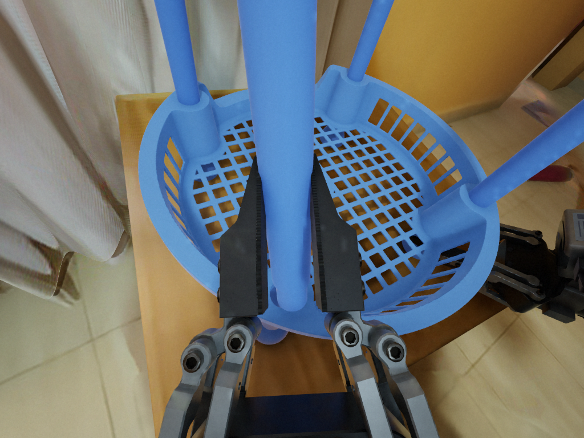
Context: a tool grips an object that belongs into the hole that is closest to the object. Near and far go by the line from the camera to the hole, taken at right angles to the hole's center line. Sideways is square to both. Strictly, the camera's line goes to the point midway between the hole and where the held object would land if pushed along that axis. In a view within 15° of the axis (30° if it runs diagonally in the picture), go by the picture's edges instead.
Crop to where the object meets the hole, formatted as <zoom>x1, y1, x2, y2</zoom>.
<zoom>250, 190, 400, 340</zoom>
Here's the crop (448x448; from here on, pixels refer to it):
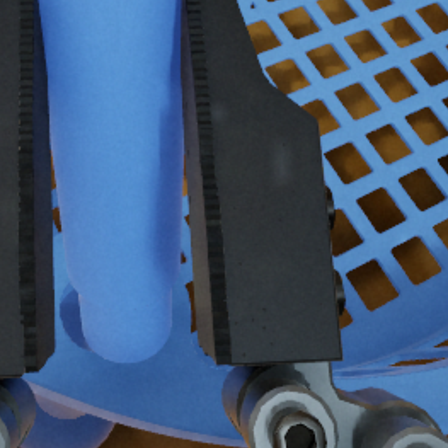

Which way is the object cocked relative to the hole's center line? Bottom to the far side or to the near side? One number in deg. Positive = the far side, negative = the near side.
-12.4

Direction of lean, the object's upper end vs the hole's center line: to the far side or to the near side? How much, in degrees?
12.4 degrees to the far side

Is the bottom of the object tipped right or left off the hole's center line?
right

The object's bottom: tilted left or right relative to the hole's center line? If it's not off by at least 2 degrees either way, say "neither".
right

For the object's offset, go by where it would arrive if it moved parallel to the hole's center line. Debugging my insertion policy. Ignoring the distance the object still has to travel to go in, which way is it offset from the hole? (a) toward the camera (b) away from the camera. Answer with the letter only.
a

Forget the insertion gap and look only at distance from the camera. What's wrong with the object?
Too close to the camera.
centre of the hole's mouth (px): (103, 308)
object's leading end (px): (126, 325)
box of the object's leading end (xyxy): [82, 288, 171, 366]
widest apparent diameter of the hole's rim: 88 px
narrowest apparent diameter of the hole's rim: 85 px
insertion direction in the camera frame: [-0.16, 0.53, 0.83]
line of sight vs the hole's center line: 17.3 degrees
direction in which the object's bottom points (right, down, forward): [0.03, 0.79, 0.62]
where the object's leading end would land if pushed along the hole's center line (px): (120, 336)
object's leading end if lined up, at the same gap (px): (109, 297)
